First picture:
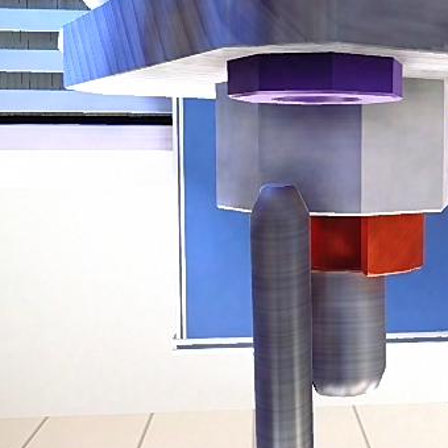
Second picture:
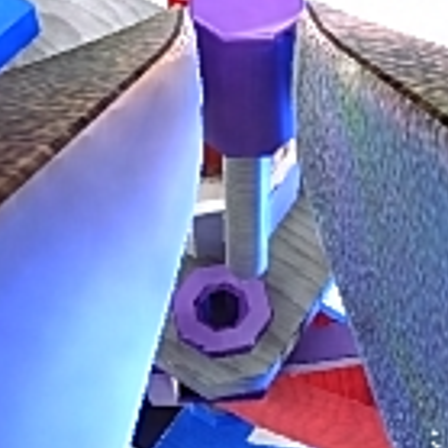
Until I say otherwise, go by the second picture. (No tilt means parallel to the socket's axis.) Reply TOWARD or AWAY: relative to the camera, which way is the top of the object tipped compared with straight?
AWAY
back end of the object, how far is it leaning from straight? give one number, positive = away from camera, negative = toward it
+5.2°
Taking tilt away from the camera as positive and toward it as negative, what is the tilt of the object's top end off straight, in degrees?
+5.2°
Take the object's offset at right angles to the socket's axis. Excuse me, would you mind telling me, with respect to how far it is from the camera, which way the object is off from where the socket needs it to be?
Too far from the camera
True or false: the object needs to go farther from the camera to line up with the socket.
False
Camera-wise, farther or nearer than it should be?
Farther
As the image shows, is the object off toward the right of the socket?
Yes
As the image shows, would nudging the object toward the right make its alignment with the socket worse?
Yes
